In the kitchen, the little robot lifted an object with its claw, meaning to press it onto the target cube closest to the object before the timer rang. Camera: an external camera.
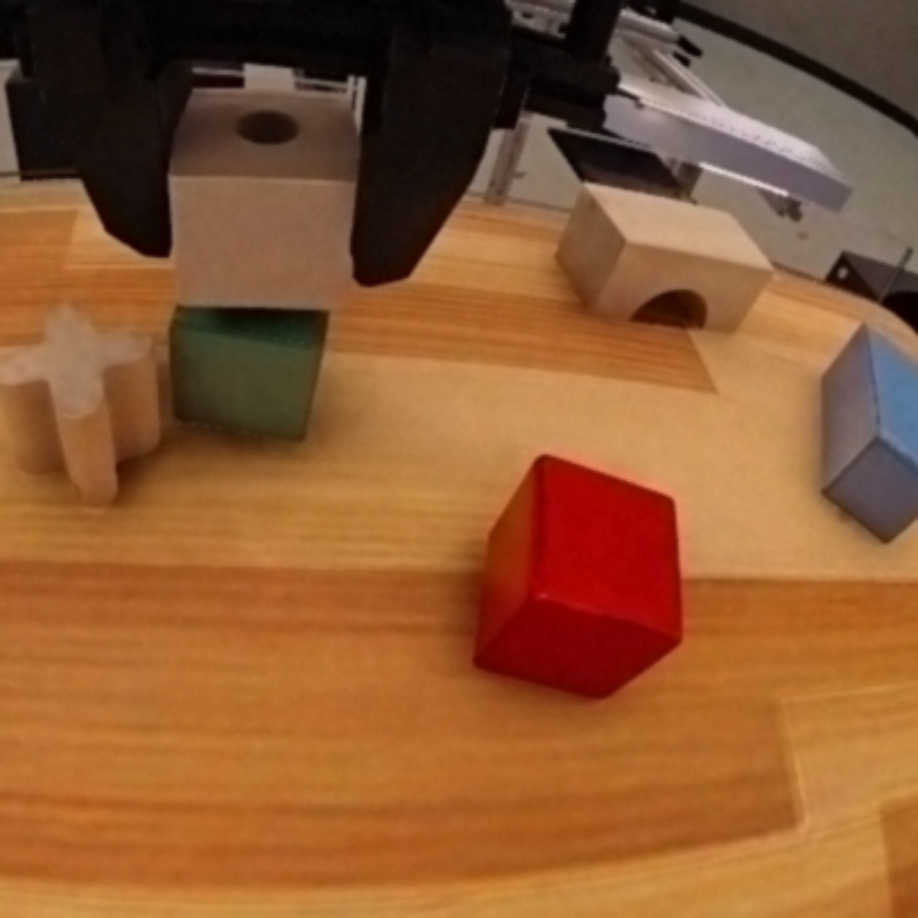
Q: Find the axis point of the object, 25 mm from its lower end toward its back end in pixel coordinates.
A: [266, 149]

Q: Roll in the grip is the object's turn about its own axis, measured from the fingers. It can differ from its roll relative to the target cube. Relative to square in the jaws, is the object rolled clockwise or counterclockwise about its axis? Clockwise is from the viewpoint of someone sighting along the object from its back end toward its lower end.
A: counterclockwise

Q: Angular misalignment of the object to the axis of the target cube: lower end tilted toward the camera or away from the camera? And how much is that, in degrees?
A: away, 6°

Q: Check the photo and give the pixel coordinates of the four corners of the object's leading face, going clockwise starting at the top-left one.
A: [186, 208], [335, 213], [346, 313], [177, 308]

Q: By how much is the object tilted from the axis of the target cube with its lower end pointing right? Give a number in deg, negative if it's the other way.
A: 1

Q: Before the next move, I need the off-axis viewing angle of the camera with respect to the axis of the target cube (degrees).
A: 52°

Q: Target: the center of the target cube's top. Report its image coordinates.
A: [258, 286]

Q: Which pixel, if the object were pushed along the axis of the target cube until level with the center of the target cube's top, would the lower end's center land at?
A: [259, 284]

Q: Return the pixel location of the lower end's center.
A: [261, 255]

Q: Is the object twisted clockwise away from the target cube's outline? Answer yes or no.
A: No

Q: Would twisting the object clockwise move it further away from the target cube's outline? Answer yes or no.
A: No

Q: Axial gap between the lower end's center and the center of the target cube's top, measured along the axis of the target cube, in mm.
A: 7.1 mm

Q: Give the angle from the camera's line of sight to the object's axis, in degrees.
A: 48°

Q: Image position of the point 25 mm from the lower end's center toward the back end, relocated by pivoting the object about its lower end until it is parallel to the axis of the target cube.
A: [271, 141]

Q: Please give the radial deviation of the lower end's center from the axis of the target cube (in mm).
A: 0.9 mm
